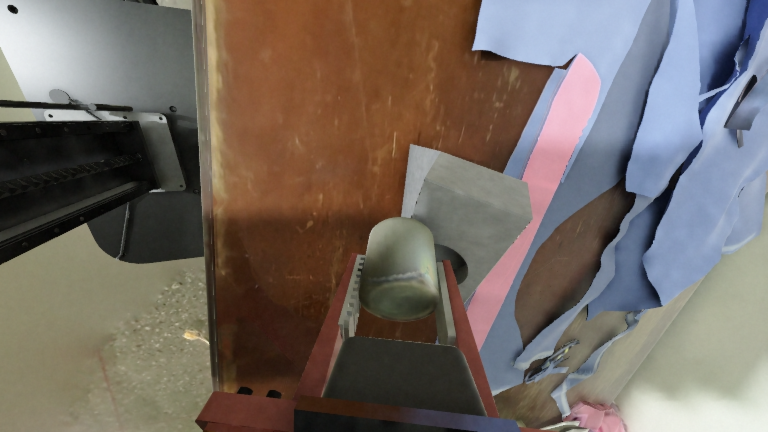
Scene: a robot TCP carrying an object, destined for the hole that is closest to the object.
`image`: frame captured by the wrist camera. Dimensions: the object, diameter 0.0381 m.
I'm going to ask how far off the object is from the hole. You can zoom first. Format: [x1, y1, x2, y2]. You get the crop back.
[300, 100, 530, 330]
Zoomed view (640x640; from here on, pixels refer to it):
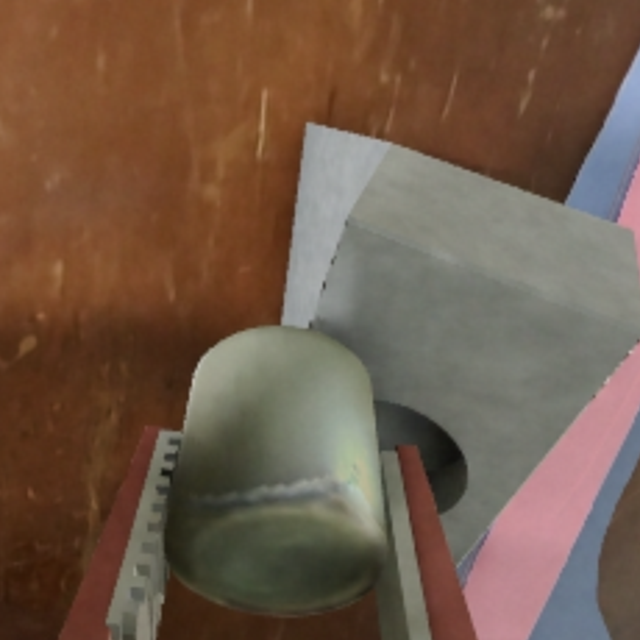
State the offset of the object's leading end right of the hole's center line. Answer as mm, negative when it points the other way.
-27
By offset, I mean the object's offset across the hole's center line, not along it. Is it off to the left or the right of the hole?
left
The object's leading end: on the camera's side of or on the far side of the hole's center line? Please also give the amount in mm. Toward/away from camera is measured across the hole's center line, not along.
20 mm to the camera's side
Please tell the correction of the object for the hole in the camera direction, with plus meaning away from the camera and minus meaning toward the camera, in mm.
+20 mm
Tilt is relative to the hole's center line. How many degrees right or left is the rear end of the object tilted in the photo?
18° right.
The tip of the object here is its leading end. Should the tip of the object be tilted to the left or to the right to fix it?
The tip should be tilted to the right.
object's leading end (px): (281, 390)
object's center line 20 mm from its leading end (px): (277, 464)
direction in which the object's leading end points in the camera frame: [0.09, -0.63, 0.77]
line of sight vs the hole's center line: 47 degrees
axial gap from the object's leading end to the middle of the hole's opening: 11 mm
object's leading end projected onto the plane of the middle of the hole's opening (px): (297, 360)
